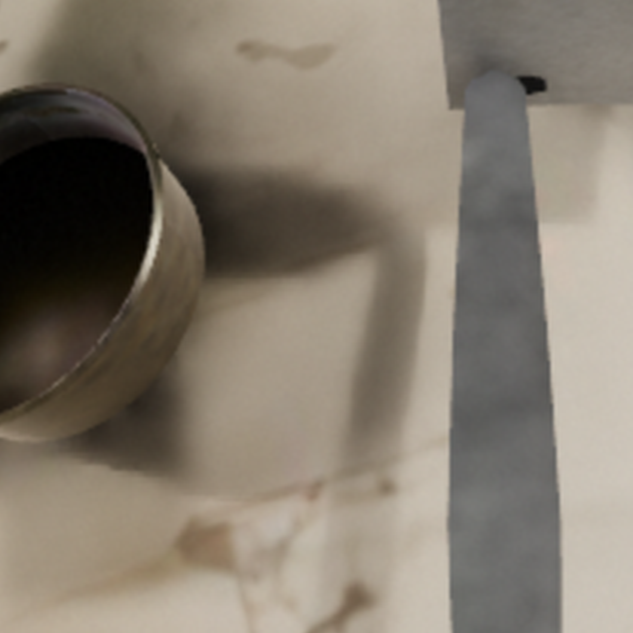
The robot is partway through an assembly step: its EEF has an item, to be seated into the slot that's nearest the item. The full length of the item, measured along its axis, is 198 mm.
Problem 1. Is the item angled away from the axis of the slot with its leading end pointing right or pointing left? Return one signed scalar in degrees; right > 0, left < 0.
0
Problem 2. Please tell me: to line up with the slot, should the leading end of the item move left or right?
Right
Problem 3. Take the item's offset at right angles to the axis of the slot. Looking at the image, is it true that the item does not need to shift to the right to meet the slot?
No
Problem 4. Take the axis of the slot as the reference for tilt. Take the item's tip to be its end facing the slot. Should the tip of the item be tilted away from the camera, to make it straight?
Yes
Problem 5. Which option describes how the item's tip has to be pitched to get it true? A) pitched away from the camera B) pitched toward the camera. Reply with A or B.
A
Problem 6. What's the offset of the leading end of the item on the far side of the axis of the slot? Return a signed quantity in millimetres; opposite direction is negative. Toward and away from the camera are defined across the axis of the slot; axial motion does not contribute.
-3
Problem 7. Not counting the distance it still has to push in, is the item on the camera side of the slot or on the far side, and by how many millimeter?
On the camera side, 3 mm.
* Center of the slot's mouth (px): (514, 85)
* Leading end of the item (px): (494, 77)
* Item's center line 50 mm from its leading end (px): (499, 250)
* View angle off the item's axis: 35 degrees
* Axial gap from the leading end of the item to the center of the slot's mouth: 1 mm
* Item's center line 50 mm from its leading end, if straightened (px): (501, 241)
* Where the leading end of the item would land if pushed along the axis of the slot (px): (494, 75)
